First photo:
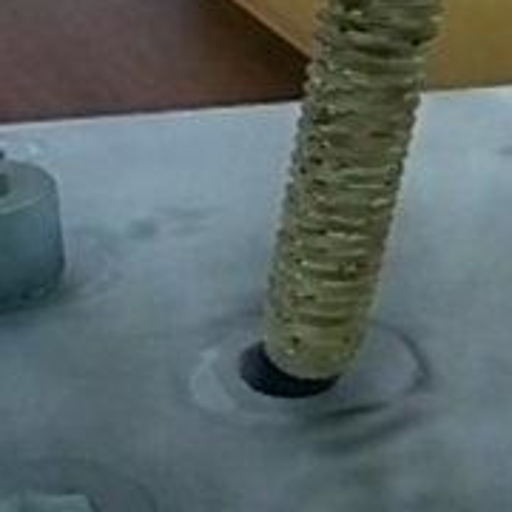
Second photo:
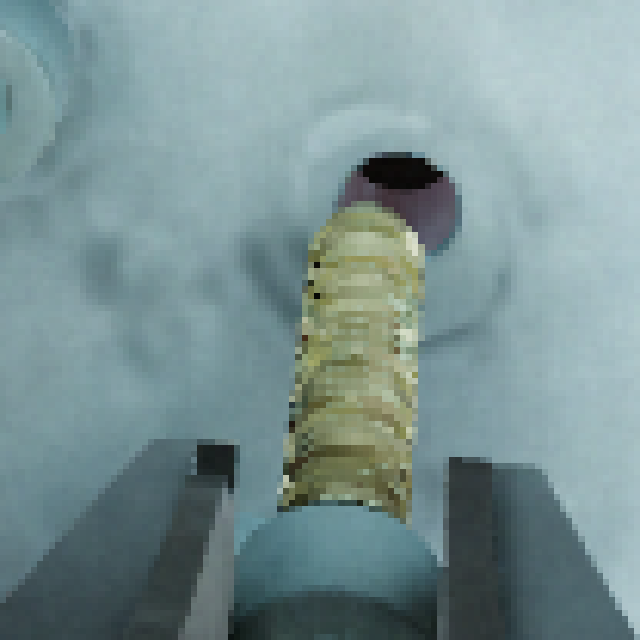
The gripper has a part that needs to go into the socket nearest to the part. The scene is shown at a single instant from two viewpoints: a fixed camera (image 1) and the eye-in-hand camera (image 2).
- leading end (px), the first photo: (308, 357)
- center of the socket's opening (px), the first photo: (291, 366)
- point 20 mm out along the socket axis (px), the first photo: (294, 127)
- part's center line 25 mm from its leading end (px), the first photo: (375, 42)
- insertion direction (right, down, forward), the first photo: [-0.06, 0.88, 0.47]
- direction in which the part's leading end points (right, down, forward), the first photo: [-0.22, 0.86, 0.46]
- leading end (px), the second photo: (364, 242)
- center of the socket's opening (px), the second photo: (398, 209)
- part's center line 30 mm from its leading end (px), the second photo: (340, 525)
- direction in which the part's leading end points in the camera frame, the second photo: [0.08, -0.42, 0.91]
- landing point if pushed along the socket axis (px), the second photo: (365, 227)
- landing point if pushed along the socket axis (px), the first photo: (307, 383)

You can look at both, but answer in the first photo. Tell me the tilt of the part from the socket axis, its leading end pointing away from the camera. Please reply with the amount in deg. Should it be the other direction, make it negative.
1

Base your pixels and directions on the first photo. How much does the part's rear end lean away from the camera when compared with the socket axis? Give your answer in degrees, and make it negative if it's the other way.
-1

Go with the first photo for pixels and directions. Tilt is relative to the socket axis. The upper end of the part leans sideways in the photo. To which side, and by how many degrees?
Right, 9°

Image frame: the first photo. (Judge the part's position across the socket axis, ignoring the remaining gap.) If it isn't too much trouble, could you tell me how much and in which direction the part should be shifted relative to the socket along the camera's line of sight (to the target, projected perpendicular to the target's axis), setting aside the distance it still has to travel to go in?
2.3 mm away from the camera

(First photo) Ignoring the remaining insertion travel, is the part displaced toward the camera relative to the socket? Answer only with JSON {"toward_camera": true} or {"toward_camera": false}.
{"toward_camera": true}

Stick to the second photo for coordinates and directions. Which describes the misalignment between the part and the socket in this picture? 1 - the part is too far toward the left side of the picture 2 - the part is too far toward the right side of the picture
1

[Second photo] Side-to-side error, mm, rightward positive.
-2.1 mm
